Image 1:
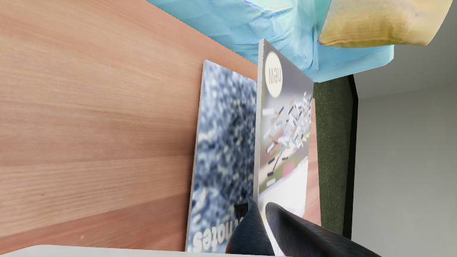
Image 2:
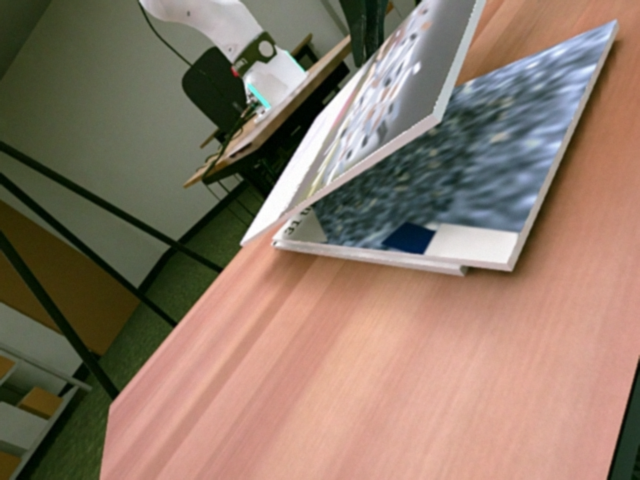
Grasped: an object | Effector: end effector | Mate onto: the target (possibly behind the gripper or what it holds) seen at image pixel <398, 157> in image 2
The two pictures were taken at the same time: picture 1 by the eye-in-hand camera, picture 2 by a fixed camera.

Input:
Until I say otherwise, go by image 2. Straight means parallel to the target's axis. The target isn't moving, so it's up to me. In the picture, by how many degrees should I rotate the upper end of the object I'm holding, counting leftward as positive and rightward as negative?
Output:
-11°
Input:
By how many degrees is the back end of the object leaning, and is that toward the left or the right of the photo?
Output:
11°, toward the left.
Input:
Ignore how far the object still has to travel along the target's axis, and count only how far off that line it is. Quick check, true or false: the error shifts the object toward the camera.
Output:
True
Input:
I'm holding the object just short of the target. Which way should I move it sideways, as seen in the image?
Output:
Right.
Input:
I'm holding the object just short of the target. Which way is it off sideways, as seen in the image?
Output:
Left.
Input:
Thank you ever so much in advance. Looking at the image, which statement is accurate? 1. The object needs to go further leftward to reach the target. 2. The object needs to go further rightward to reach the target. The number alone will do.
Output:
2
